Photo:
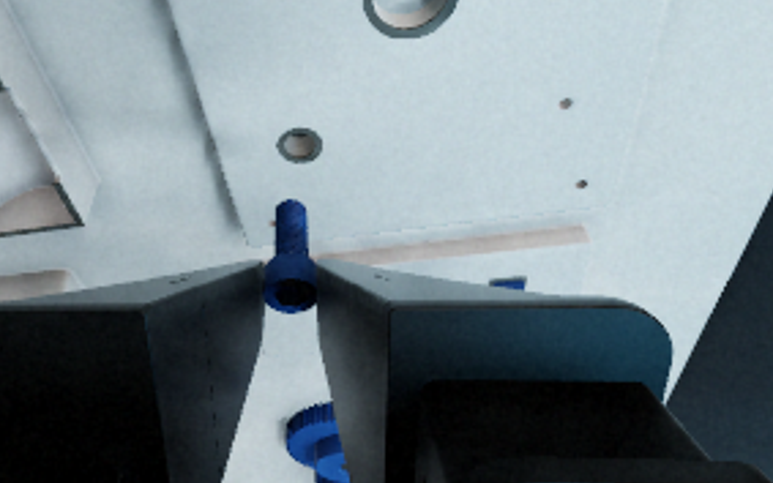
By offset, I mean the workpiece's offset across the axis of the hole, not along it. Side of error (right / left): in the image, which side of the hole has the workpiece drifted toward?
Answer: Left

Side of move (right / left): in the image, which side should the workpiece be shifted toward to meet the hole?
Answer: Right

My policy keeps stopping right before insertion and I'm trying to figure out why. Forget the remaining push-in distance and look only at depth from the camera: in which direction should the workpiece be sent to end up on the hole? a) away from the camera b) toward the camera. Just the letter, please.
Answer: b
